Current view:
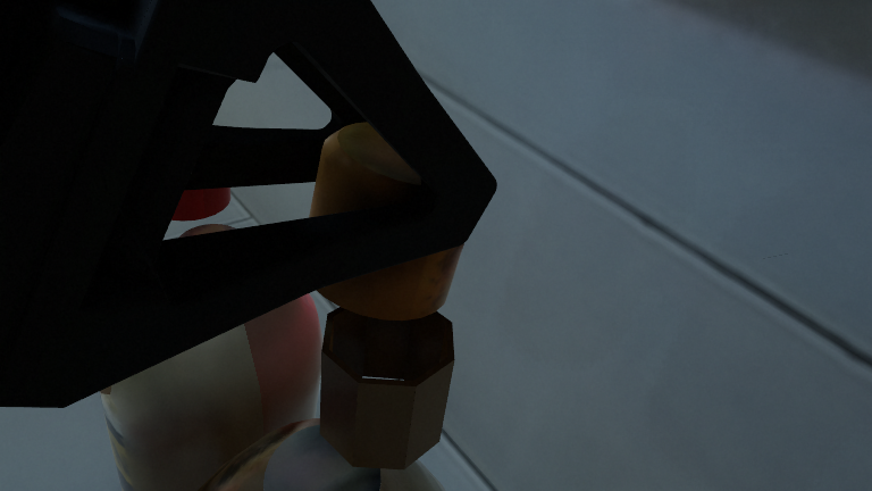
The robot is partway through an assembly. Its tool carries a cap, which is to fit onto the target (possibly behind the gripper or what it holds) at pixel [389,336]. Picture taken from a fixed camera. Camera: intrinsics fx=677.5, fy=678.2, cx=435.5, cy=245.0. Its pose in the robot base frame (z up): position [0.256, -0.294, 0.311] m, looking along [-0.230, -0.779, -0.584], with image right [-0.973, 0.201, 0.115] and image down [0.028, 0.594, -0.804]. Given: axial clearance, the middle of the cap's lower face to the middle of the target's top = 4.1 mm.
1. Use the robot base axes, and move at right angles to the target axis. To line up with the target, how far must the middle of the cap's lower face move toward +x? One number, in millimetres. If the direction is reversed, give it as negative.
-0.9
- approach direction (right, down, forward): [-0.11, 0.80, 0.58]

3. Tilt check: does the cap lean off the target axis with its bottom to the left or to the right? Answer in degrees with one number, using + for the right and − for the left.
-10

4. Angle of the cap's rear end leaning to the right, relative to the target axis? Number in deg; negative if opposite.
10

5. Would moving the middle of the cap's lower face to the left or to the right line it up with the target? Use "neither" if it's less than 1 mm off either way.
right

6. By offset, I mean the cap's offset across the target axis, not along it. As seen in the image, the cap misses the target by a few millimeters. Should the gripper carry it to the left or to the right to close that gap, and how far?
To the right, 4.0 mm

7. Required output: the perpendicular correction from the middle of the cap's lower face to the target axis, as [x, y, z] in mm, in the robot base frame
[-0.9, 16.0, 0.0]
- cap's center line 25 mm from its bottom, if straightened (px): (384, 173)

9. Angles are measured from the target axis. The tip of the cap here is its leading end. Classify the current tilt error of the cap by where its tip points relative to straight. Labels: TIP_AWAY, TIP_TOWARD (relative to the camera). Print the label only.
TIP_TOWARD

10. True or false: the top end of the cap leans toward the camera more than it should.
False

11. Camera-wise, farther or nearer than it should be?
Farther

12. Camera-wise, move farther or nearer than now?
Nearer

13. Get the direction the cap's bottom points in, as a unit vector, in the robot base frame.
[0.18, 0.07, -0.98]
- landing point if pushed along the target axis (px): (375, 286)

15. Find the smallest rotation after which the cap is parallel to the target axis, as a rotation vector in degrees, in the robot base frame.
[-4, 11, 0]
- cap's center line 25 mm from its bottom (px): (405, 171)
